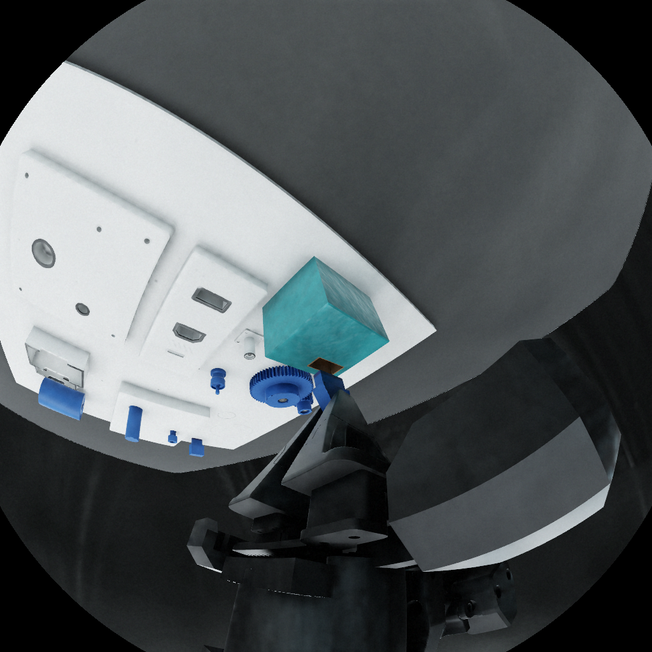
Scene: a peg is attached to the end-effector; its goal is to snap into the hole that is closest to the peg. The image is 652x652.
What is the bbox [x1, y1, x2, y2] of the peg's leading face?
[313, 369, 342, 384]

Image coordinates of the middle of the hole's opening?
(326, 366)

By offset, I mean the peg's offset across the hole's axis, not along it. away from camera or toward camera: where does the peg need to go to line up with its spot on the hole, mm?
away from camera, 3.5 mm

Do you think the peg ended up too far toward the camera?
Yes

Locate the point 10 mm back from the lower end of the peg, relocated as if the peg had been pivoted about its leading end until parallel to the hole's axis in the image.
(331, 391)

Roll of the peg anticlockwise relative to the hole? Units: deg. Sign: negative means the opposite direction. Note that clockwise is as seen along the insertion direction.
3

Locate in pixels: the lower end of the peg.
(328, 377)

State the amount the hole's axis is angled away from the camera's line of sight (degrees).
59

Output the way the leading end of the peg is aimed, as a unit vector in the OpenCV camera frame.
[-0.18, -0.66, 0.73]

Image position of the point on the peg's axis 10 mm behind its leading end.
(331, 390)

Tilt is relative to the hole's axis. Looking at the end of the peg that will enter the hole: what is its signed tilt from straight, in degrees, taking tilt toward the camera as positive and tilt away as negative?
-7°

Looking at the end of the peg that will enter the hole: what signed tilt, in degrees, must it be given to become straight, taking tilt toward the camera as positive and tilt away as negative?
7°

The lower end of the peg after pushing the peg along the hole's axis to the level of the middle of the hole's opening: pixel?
(325, 364)

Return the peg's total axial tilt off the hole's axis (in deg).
7
